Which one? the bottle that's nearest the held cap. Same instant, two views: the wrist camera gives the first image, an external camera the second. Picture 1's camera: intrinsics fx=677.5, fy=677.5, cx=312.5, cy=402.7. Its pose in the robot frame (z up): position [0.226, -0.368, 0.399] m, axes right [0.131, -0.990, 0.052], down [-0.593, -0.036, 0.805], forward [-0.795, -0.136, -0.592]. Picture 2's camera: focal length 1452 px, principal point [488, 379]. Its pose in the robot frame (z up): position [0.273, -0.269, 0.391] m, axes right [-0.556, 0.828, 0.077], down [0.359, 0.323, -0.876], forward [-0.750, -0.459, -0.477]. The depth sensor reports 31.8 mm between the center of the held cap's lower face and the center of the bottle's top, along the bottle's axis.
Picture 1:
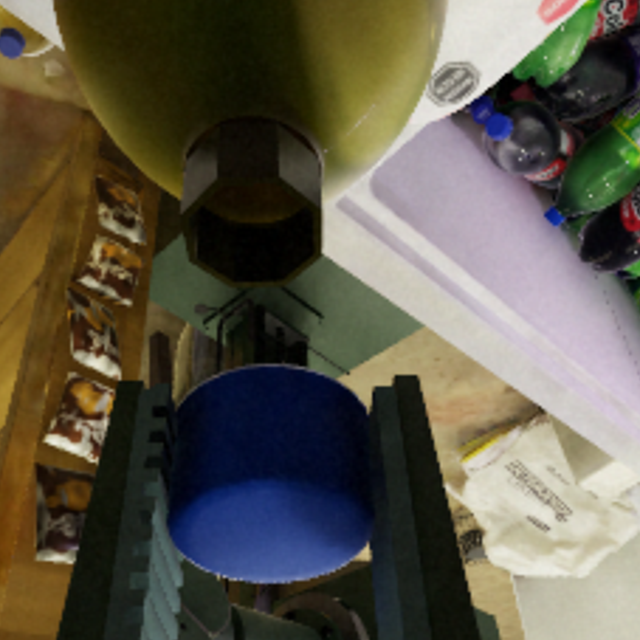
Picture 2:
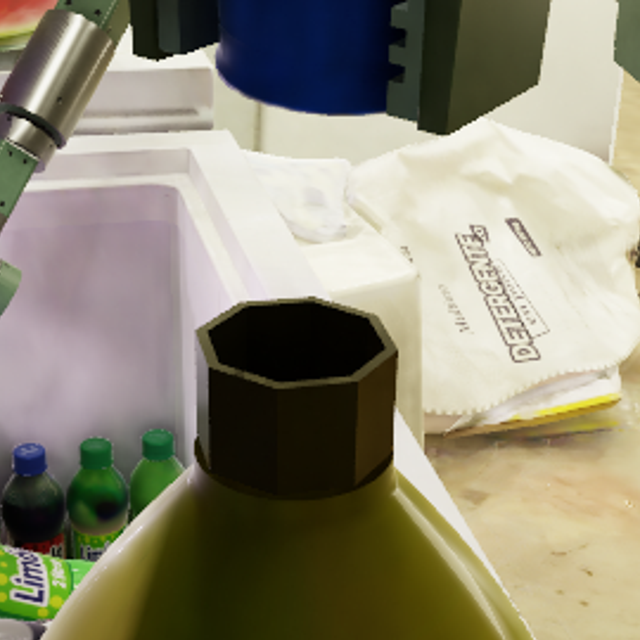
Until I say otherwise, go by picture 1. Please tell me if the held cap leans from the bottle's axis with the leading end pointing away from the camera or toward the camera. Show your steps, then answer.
Leading end at [272, 435]
10 mm back along its center line: [272, 487]
If it were straight, that would be at [273, 491]
The difference has a component of 3.7 px toward the camera
At about 3.31 px/mm, that's 3.7 / 3.31 = 1.1 mm
Its rear end leans asin(1.1 / 10) = 6° that way, so its leading end points away from the camera
Answer: Away

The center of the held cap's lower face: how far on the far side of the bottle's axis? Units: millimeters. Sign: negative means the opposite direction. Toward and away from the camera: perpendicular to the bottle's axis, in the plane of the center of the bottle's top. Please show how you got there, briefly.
Picture 1: leading end at [272, 435], bottle at [252, 236]
Picture 2: leading end at [346, 61], bottle at [297, 340]
Let g be the gap along the axis, d the offset away from picture 1's camera, and s the offset to the right in picture 1
s ≈ 2.9 mm
In picture 1 it looks 30.5 mm out along the axis: 0.64 g + 0.77 d - 0.01 s = 30.5
In picture 2 it looks 33.9 mm out along the axis: 0.89 g + 0.37 d + 0.27 s = 33.9
Solving: g = 31.7 mm, d = 13.3 mm
Answer: 13.3

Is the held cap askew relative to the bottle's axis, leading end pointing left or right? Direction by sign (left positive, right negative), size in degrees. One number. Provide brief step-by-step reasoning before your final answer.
Leading end at [272, 435]
10 mm back along its center line: [272, 487]
If it were straight, that would be at [273, 491]
The difference has a component of 1.2 px left
At about 6.74 px/mm, that's 1.2 / 6.74 = 0.2 mm
Its rear end leans asin(0.2 / 10) = 1° that way, so its leading end points right
Answer: -1
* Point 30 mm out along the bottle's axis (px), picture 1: [252, 374]
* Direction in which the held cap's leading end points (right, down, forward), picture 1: [-0.04, -0.73, 0.68]
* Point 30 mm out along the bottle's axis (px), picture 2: [301, 106]
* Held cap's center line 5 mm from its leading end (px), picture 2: [346, 22]
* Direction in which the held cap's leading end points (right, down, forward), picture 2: [-0.04, 0.82, 0.57]
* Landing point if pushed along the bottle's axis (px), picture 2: [339, 297]
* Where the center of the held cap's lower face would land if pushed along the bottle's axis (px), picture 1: [269, 293]

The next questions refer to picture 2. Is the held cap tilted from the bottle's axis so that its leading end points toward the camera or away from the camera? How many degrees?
Away, 6 degrees
